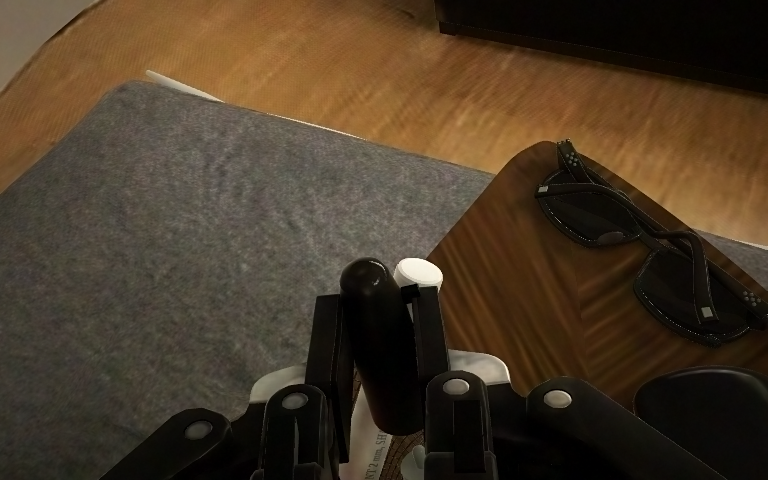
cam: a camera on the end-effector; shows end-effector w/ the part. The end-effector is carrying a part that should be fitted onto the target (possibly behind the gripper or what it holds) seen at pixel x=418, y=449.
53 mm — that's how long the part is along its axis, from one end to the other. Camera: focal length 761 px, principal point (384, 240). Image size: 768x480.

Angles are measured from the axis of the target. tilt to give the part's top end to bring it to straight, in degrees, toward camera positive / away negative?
+9°
